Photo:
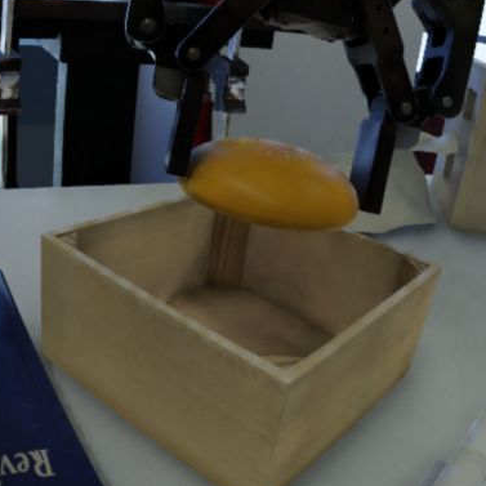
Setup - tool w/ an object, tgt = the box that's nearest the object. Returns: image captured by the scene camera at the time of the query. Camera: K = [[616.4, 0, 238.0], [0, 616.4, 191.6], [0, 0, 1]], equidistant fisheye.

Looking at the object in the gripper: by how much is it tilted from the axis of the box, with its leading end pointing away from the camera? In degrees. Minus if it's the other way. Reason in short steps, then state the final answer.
Leading end at (265, 199)
20 mm back along its center line: (276, 151)
If it were straight, that would be at (273, 151)
The difference has a component of 0.8 px further from the camera
At about 0.68 px/mm, that's 0.8 / 0.68 = 1.2 mm
Its tail end leans asin(1.2 / 20) = 3° that way, so its leading end points nearer to the camera
=> -3
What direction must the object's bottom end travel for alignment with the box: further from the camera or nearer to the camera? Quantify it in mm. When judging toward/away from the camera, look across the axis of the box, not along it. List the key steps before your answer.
Leading end at (265, 199), box at (252, 253)
Gap along the axis ≈ 31.1 mm
Pushed straight in, it lands at (254, 267)
Its miss has a component of 13.4 px nearer to the camera
Scale that way ≈ 1.01 px/mm
Offset = 13.4 / 1.01 = 13.3 mm
=> Further, 13.3 mm
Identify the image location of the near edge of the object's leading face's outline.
(261, 228)
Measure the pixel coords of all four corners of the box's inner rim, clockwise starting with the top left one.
(54, 237), (233, 186), (431, 265), (287, 374)
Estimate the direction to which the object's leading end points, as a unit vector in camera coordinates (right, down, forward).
[-0.20, 0.94, 0.28]
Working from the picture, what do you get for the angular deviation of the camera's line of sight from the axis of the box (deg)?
65°
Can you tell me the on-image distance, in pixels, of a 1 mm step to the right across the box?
2.3
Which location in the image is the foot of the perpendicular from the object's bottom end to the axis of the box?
(263, 187)
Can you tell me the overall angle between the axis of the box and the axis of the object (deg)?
5°
